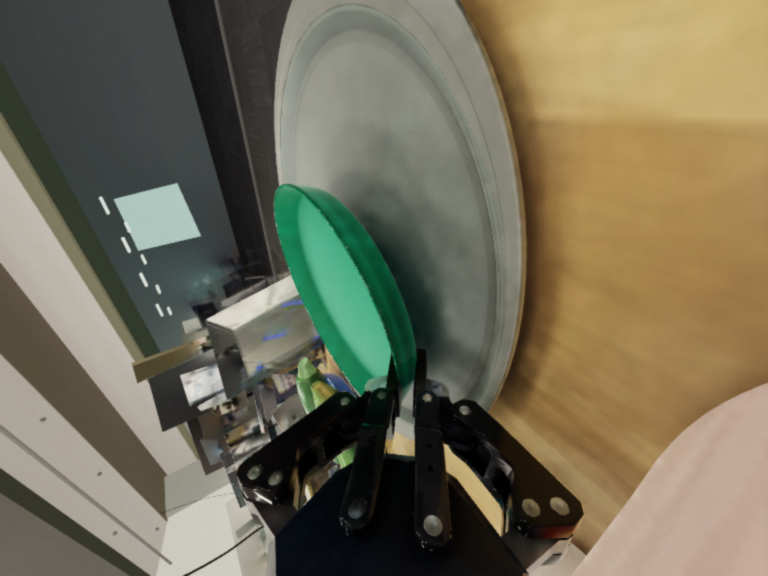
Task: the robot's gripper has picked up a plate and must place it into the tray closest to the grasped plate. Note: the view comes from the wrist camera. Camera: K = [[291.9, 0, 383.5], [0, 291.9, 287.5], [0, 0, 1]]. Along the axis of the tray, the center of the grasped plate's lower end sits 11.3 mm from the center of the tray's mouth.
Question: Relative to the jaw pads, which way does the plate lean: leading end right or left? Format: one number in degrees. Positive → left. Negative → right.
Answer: -48
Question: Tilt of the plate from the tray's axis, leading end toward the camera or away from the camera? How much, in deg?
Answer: toward, 3°
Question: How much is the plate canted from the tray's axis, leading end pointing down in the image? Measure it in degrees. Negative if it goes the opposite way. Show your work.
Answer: Leading end at [350, 293]
20 mm back along its center line: [328, 304]
If it were straight, that would be at [327, 301]
The difference has a component of 3.2 px down in the image
At about 1.27 px/mm, that's 3.2 / 1.27 = 2.5 mm
Its rear end leans asin(2.5 / 20) = 7° that way, so its leading end points up in the image
Answer: -7
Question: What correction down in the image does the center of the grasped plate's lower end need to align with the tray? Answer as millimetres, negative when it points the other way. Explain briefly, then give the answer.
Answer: Leading end at [350, 293], tray at [345, 261]
Gap along the axis ≈ 11.3 mm
Pushed straight in, it lands at [362, 289]
Its miss has a component of 31.3 px down in the image
Scale that way ≈ 1.17 px/mm
Offset = 31.3 / 1.17 = 26.8 mm
Answer: -26.8
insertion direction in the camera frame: [0.83, -0.29, 0.47]
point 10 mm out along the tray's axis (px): [335, 264]
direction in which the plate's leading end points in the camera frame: [0.81, -0.41, 0.42]
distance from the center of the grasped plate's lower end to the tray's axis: 31.1 mm
